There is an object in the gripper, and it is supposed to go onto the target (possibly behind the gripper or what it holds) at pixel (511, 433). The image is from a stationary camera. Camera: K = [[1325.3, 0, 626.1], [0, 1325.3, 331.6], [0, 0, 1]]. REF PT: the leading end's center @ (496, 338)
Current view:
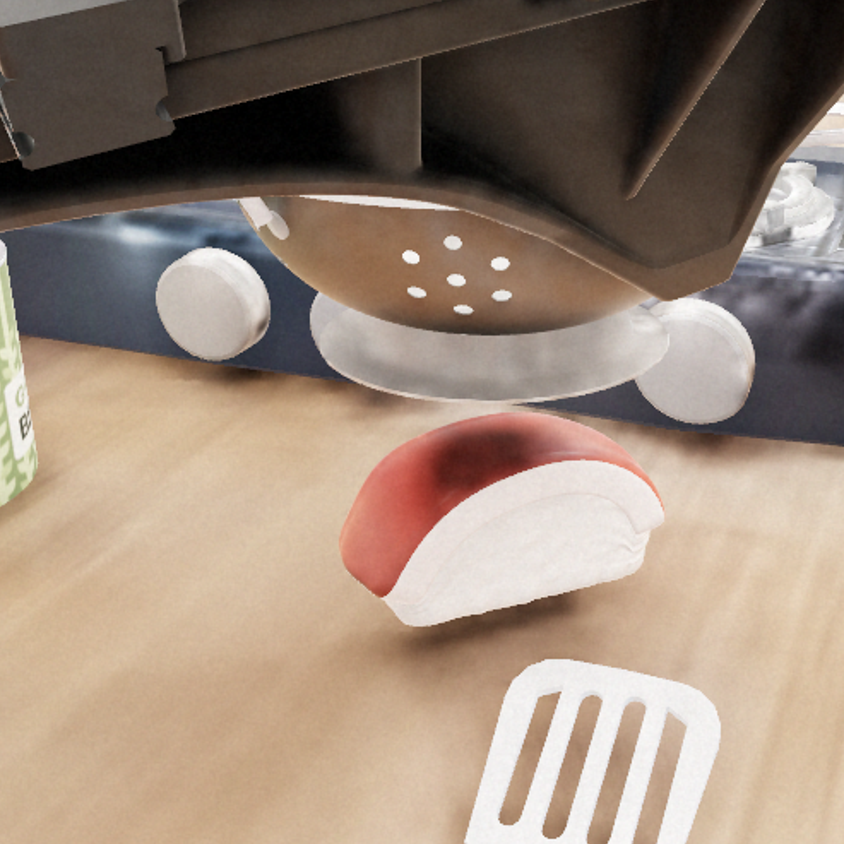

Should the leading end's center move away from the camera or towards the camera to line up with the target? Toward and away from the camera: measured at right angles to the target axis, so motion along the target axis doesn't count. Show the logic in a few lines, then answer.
Leading end at (496, 338), target at (511, 433)
Gap along the axis ≈ 19.8 mm
Pushed straight on, it lands at (497, 441)
Its miss has a component of 7.7 px towards the camera
Scale that way ≈ 2.32 px/mm
Offset = 7.7 / 2.32 = 3.3 mm
Answer: Away

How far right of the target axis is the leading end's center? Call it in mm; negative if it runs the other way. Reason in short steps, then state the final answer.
Leading end at (496, 338), target at (511, 433)
Gap along the axis ≈ 19.8 mm
Pushed straight on, it lands at (497, 441)
Its miss has a component of 14.2 px left
Scale that way ≈ 5.54 px/mm
Offset = 14.2 / 5.54 = 2.6 mm
Answer: -2.6
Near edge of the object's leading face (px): (496, 408)
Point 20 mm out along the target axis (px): (510, 331)
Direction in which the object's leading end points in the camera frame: [-0.02, 0.94, 0.35]
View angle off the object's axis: 69°
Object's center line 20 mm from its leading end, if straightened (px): (495, 228)
